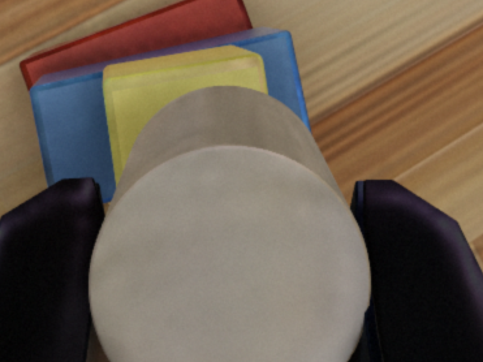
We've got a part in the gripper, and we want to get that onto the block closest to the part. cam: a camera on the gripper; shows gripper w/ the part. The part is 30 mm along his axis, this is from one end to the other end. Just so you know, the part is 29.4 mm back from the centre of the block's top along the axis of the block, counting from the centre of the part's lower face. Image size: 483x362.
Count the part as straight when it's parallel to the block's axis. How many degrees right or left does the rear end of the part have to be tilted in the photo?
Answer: 8.3° right.
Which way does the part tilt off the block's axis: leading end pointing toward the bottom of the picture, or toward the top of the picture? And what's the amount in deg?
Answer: Up, 4.9°
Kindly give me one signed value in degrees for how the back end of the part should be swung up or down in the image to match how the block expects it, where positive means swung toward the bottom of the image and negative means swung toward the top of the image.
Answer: -4.9°
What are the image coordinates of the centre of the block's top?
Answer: [195, 145]
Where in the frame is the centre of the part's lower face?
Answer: [225, 184]
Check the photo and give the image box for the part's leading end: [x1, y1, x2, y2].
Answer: [125, 85, 324, 283]
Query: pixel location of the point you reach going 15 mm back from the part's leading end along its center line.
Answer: [227, 227]
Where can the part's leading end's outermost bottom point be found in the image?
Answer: [224, 283]
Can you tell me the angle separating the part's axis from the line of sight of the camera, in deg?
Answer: 19.0°
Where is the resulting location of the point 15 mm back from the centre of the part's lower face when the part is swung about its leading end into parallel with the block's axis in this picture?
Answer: [245, 215]
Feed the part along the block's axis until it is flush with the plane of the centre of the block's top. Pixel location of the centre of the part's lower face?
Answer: [198, 143]
